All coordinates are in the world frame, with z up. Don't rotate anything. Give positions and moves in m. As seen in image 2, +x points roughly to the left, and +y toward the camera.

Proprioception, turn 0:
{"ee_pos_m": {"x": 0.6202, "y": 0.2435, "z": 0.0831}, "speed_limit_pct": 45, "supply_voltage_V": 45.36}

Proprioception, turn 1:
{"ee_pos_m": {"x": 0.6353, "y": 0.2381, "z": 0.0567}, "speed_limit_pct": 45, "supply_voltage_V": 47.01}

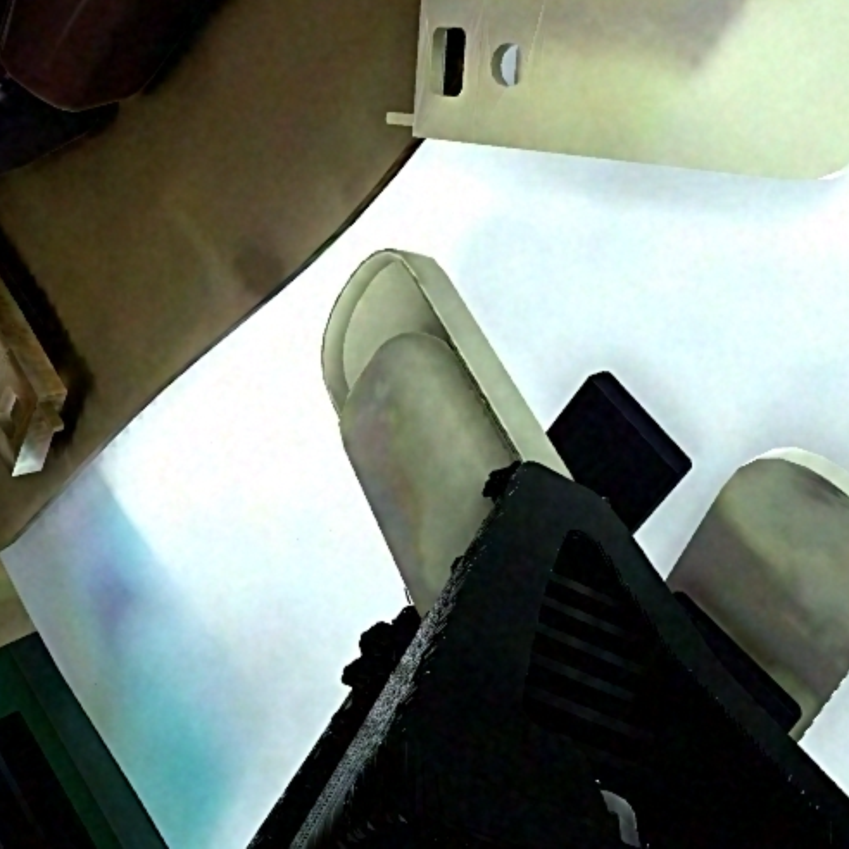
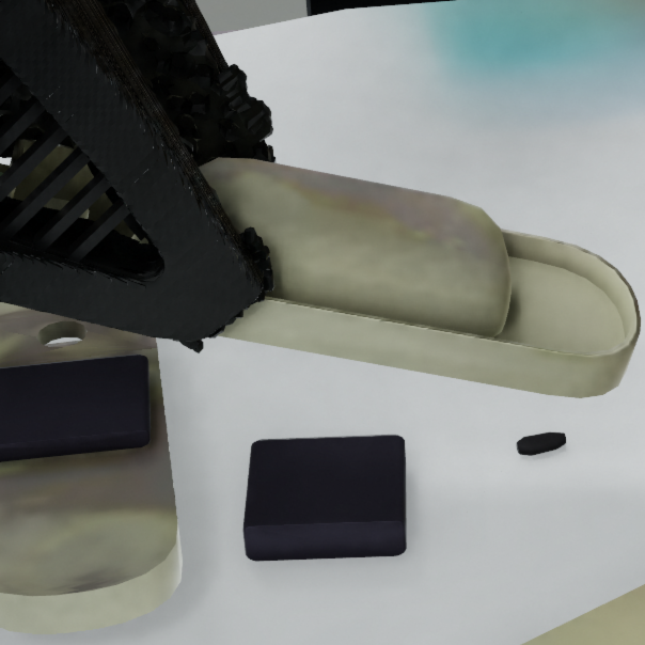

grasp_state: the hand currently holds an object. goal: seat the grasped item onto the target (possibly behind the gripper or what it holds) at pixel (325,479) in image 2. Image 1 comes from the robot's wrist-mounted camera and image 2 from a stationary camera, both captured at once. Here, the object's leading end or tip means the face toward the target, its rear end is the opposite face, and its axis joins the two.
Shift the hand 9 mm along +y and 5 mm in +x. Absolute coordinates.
{"x": 0.6403, "y": 0.2471, "z": 0.0567}
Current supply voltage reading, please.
47.01 V
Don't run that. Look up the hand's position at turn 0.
{"x": 0.6202, "y": 0.2435, "z": 0.0831}
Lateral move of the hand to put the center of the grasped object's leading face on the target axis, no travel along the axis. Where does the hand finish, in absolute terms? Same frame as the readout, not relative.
{"x": 0.6333, "y": 0.2302, "z": 0.0567}
